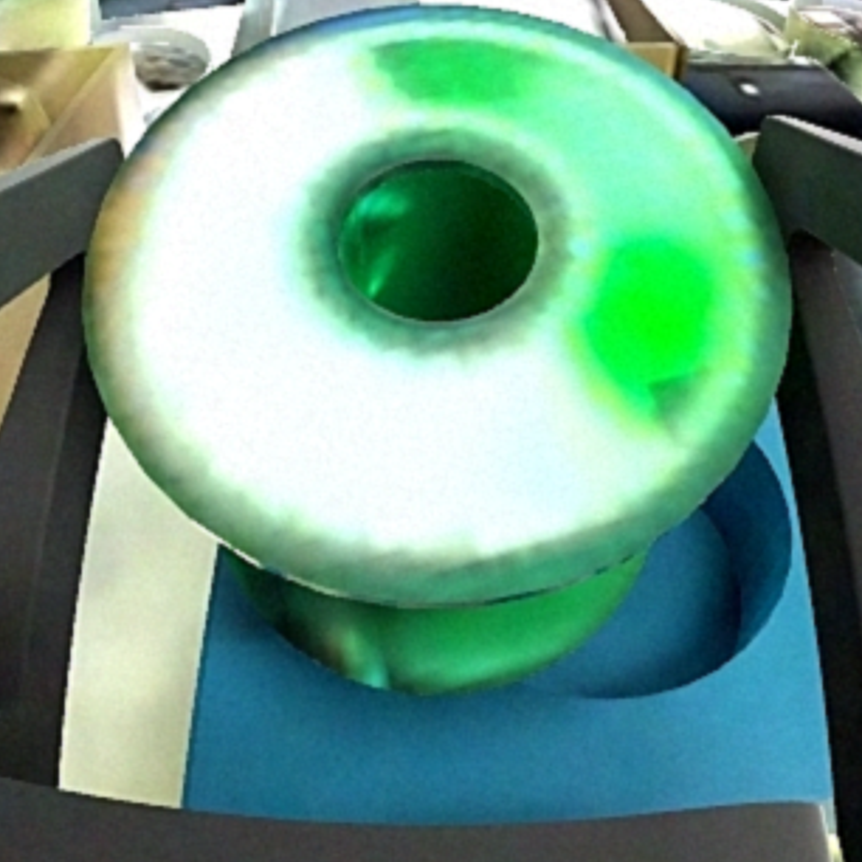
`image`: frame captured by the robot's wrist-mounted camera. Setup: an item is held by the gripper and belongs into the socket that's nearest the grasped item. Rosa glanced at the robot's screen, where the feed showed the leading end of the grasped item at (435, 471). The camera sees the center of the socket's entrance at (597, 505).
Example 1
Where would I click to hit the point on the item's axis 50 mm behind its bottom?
(436, 335)
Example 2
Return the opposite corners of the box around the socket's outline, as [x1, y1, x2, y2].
[390, 358, 791, 699]
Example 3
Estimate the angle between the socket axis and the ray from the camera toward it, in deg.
35°
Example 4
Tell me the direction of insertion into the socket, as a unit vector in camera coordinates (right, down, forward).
[-0.04, 0.75, 0.66]
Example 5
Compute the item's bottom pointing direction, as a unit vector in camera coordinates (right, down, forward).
[-0.03, 0.54, 0.84]
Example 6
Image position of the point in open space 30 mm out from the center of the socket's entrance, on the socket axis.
(626, 406)
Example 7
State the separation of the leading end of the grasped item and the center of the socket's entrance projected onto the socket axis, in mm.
13.0 mm
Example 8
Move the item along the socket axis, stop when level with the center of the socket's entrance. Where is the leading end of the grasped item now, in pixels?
(434, 511)
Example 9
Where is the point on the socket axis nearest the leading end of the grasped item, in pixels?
(609, 466)
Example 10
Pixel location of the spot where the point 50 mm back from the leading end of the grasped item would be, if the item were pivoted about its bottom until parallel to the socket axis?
(441, 252)
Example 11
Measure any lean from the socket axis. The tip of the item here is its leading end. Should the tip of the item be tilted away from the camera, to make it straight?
No
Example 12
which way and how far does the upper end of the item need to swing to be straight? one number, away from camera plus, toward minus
+16°
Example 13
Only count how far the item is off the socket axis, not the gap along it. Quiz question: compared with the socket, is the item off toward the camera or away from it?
Toward it
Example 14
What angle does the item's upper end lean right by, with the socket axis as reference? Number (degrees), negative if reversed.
3
